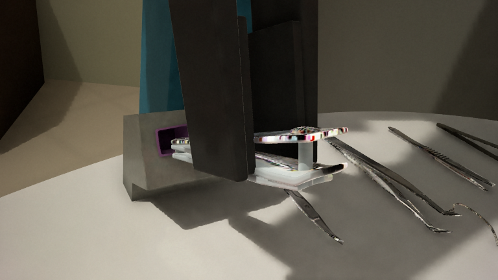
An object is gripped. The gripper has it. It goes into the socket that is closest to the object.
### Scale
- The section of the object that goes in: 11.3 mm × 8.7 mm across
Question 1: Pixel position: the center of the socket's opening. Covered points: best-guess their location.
x=174, y=139

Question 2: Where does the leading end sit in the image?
x=177, y=146

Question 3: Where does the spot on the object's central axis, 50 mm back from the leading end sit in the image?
x=255, y=155

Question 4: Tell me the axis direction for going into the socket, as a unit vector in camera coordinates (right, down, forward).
[-0.54, -0.03, 0.84]

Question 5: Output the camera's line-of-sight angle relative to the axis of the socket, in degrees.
21°

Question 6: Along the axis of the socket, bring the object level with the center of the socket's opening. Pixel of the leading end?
x=175, y=146

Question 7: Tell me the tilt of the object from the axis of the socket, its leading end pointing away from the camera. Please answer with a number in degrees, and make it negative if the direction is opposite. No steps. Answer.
-6

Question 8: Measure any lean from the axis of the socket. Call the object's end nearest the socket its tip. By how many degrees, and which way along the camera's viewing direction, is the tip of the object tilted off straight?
6° toward the camera

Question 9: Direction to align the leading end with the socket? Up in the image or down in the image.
up

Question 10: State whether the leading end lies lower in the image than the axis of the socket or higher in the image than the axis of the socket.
lower

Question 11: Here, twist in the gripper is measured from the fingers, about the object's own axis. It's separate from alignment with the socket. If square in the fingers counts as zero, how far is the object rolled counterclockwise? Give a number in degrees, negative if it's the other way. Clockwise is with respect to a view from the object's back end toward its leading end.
-2

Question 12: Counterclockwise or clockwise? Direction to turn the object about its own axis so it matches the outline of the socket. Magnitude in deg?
counterclockwise, 3°

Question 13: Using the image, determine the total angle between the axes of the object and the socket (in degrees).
6°

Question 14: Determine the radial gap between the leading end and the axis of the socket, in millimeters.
2.8 mm
